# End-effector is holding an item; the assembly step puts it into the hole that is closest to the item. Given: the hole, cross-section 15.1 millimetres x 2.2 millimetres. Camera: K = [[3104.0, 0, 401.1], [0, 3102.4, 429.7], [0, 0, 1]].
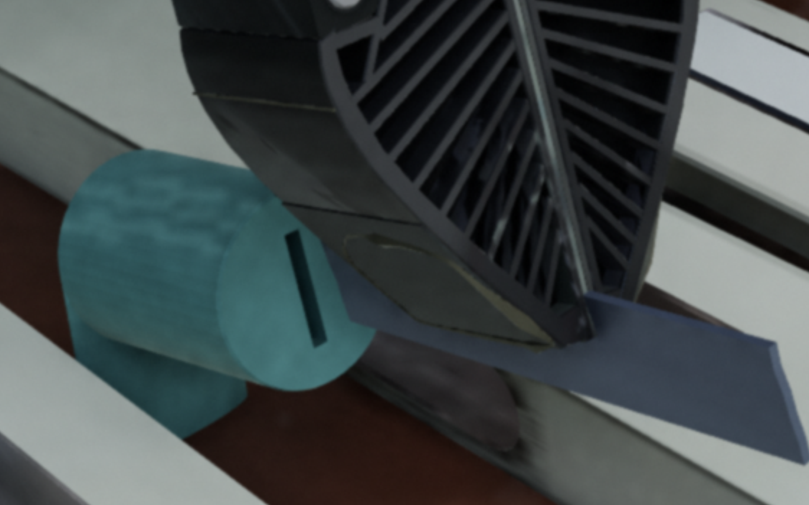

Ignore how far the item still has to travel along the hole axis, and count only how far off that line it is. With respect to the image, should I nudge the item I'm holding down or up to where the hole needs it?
down
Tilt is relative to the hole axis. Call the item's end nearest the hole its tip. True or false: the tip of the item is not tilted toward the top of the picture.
False
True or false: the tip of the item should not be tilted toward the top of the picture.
True
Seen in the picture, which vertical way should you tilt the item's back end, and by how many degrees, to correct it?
Up, 2°
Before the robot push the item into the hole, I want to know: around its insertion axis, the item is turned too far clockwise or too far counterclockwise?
Too far counterclockwise
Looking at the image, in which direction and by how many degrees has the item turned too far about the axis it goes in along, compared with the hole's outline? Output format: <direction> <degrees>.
counterclockwise 8
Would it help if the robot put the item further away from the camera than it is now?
Yes
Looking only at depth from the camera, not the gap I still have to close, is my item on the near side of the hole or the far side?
It's on the near side.
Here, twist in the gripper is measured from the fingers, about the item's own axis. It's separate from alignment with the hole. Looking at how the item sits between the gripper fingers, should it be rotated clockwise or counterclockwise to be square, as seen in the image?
Clockwise
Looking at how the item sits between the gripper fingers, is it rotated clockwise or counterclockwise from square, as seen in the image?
Counterclockwise
